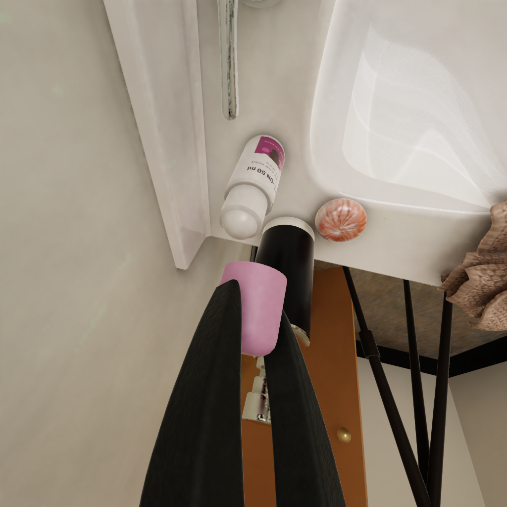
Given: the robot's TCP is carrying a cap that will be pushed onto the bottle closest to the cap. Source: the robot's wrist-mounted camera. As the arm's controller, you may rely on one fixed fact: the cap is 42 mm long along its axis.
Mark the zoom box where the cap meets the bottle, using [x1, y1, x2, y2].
[180, 190, 330, 340]
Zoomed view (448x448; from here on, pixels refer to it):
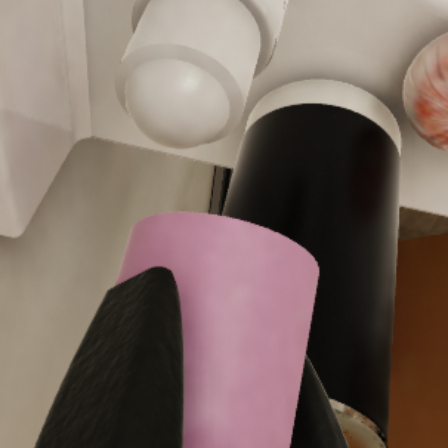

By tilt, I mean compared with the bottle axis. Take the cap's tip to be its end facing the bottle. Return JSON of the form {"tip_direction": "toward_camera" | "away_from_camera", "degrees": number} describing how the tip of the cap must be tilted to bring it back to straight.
{"tip_direction": "away_from_camera", "degrees": 14}

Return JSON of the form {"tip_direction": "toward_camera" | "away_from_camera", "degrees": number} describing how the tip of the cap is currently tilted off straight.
{"tip_direction": "toward_camera", "degrees": 14}

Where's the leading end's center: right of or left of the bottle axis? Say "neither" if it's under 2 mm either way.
right

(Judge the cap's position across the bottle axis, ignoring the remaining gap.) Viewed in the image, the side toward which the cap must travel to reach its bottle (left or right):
Left

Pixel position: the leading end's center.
(223, 254)

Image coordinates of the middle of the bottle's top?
(166, 132)

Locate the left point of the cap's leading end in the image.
(130, 230)

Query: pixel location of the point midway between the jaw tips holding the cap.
(205, 338)

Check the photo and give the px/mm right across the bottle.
4.6

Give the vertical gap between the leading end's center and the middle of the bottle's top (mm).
28

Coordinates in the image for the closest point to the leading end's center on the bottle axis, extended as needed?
(129, 232)

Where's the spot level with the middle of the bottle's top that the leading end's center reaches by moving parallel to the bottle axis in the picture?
(249, 150)
